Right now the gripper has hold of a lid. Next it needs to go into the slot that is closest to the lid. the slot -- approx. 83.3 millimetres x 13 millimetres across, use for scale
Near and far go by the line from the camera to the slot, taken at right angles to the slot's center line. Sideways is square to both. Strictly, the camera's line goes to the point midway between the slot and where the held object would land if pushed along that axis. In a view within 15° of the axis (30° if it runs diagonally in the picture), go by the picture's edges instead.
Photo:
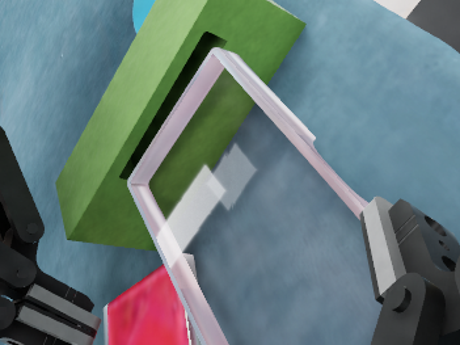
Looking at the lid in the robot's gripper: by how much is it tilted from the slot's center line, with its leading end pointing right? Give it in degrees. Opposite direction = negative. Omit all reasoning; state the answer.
-1
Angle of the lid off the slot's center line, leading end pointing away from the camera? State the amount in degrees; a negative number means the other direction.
-10
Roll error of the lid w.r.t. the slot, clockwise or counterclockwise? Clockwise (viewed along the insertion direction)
Counterclockwise
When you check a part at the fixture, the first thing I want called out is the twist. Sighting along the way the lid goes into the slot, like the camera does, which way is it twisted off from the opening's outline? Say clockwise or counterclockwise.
counterclockwise
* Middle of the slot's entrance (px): (171, 111)
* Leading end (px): (176, 119)
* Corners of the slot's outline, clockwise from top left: (205, 29), (227, 40), (140, 183), (117, 177)
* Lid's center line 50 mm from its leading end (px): (228, 199)
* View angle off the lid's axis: 48°
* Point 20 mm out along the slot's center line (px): (185, 135)
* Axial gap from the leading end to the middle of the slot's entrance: 5 mm
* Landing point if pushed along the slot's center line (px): (172, 113)
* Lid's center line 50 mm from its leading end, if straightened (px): (219, 189)
